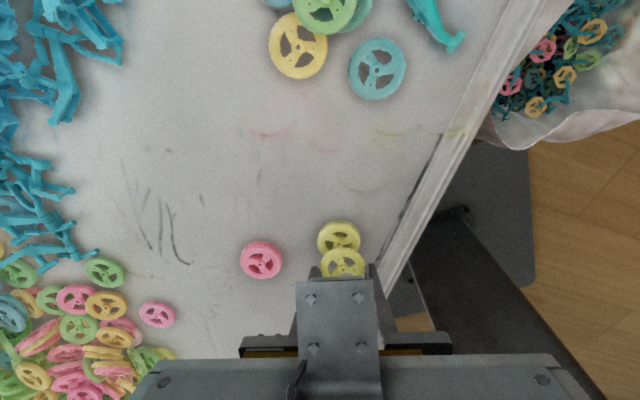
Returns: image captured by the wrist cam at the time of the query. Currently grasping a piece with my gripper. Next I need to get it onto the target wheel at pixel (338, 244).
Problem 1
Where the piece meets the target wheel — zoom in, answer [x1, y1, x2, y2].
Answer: [300, 220, 400, 320]
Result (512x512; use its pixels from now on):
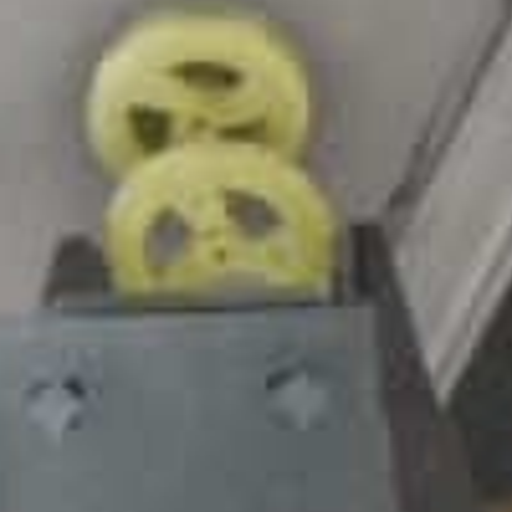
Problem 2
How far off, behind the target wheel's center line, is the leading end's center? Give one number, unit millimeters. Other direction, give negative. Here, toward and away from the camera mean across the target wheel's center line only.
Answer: +10
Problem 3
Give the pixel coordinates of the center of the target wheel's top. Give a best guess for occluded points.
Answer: x=197, y=125
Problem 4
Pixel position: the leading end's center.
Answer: x=216, y=232
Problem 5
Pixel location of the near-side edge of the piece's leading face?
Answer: x=211, y=134
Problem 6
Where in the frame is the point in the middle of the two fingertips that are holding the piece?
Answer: x=222, y=282
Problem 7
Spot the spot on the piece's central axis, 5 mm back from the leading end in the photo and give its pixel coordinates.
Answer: x=218, y=255
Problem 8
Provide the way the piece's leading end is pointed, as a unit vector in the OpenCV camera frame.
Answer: [0.03, -0.39, 0.92]
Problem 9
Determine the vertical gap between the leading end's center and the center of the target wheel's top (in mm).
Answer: 11 mm
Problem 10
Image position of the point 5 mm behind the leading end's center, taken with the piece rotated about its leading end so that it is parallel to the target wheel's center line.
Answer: x=218, y=258
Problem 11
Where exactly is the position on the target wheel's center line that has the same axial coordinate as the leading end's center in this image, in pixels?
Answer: x=200, y=176
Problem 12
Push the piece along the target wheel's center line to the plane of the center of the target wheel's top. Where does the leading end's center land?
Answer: x=213, y=179
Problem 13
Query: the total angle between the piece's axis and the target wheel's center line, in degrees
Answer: 5 deg
